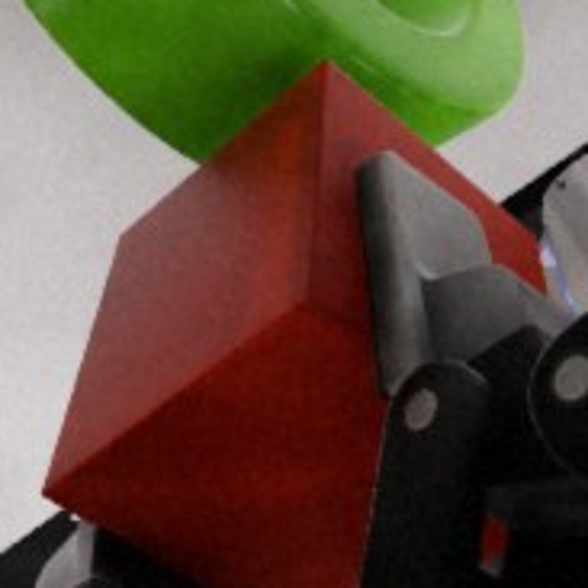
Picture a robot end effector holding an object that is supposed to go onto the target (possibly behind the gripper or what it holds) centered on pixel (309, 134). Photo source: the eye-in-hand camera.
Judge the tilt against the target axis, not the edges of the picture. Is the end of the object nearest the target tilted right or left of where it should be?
right
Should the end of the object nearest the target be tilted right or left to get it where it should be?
left
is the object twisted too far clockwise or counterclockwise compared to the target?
counterclockwise
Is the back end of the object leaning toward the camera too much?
Yes
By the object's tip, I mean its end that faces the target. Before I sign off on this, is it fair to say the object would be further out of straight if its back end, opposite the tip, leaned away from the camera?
No
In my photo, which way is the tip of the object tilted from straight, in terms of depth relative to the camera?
Away from the camera
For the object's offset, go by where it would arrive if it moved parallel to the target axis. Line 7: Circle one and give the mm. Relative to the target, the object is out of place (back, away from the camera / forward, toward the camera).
Back, away from the camera, 2 mm
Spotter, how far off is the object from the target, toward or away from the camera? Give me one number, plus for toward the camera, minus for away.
-2 mm
